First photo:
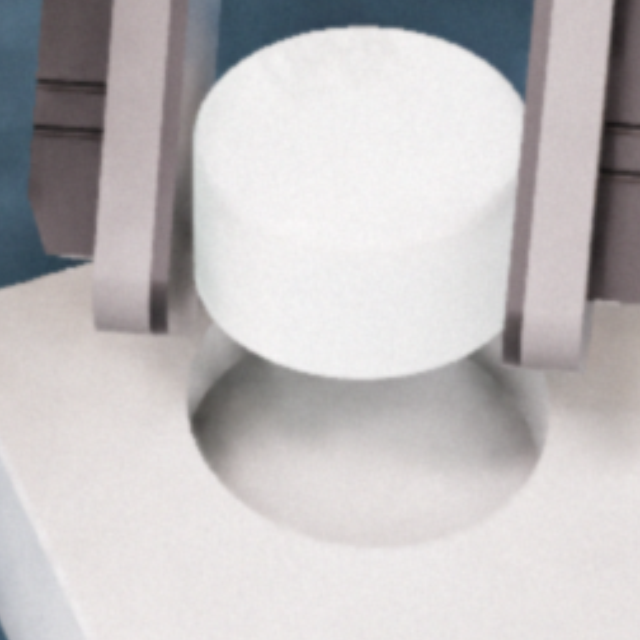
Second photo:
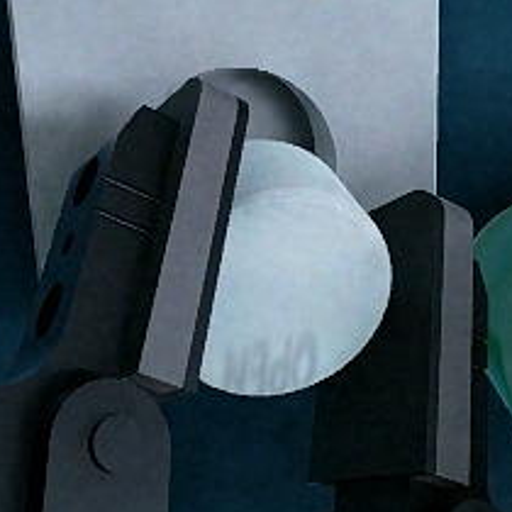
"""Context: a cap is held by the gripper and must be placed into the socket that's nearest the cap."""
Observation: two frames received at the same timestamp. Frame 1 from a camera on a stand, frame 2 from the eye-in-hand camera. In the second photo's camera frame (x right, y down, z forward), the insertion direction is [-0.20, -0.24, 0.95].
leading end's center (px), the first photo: (361, 265)
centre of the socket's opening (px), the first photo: (367, 400)
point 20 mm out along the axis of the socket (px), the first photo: (381, 262)
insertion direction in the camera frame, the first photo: [0.03, 0.63, 0.78]
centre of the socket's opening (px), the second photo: (232, 176)
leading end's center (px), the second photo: (247, 239)
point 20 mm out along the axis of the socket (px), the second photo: (270, 214)
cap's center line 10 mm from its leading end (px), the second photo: (267, 275)
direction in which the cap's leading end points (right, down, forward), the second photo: [-0.20, -0.39, 0.90]
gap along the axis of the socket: 12.2 mm
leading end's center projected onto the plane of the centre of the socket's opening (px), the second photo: (227, 214)
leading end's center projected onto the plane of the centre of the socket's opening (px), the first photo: (353, 349)
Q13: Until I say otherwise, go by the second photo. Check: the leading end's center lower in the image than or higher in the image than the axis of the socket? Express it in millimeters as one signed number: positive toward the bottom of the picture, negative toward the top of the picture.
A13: 6.1
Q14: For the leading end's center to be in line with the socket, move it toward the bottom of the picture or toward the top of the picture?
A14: up
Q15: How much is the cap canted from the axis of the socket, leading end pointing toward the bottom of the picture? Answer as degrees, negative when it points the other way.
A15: -9
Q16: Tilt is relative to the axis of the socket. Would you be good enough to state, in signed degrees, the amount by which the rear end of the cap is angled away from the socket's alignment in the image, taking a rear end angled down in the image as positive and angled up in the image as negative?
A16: +9°
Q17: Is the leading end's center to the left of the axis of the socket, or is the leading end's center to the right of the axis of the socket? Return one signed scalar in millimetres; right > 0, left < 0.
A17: -0.9
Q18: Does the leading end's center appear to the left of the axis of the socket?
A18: yes
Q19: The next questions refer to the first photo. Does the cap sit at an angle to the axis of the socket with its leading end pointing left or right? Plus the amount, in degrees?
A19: right, 4°
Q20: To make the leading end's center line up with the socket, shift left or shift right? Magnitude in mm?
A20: right, 1.8 mm
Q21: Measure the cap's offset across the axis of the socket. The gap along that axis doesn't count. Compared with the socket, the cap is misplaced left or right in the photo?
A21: Left
